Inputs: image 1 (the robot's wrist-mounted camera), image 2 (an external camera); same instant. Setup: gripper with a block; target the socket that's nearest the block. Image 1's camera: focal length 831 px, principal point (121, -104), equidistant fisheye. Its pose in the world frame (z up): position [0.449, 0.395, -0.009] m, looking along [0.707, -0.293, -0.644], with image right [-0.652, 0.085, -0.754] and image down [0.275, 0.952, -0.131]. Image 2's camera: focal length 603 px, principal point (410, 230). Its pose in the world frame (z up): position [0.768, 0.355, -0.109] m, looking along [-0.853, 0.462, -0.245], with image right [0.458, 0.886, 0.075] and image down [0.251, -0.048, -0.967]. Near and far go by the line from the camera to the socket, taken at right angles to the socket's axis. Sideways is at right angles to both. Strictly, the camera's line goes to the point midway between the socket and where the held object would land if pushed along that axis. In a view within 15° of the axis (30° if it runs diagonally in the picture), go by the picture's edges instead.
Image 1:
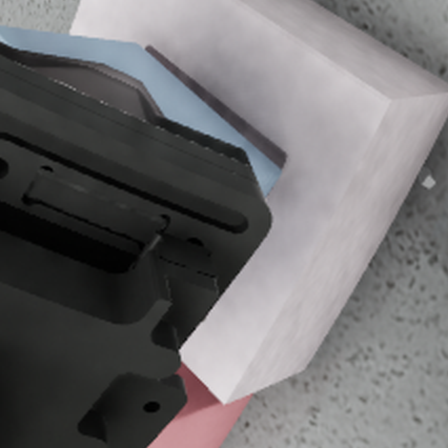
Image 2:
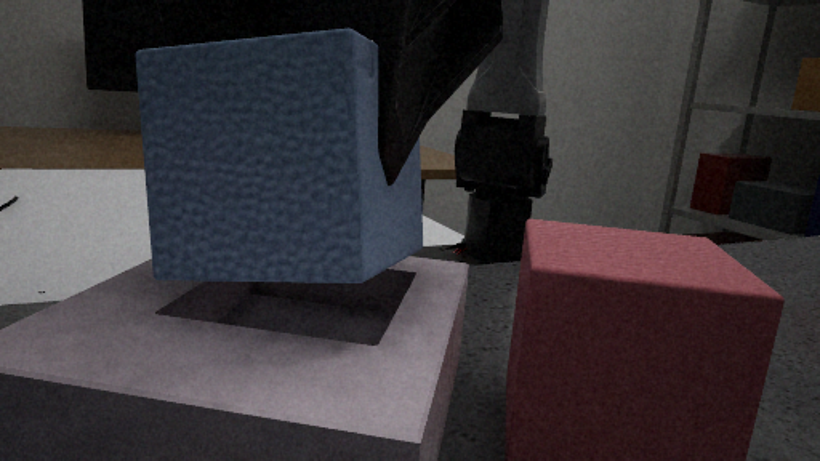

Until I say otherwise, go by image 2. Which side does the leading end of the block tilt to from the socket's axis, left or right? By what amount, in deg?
right, 5 deg

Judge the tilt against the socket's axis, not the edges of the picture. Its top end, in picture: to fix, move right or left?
right

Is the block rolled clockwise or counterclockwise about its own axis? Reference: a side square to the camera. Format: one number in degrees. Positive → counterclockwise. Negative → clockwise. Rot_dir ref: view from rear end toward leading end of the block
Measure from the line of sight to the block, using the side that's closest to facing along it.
-25

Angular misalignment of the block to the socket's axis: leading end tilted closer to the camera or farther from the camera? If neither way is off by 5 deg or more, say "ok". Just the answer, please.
closer

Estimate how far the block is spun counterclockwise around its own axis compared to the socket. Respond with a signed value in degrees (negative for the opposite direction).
-5
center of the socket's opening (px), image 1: (174, 182)
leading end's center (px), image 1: (153, 185)
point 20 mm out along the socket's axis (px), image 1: (119, 189)
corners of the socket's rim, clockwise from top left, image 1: (147, 42), (288, 154), (202, 324), (85, 201)
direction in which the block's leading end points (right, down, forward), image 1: [0.63, 0.21, 0.75]
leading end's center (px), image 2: (303, 263)
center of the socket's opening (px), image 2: (303, 290)
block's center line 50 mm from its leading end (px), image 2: (293, 80)
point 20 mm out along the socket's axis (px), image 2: (305, 221)
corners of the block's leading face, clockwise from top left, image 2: (151, 281), (264, 249), (424, 249), (364, 284)
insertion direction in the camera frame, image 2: [-0.07, 0.97, 0.24]
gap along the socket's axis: 8 mm
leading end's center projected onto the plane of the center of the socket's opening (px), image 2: (303, 290)
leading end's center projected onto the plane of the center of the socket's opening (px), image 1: (174, 182)
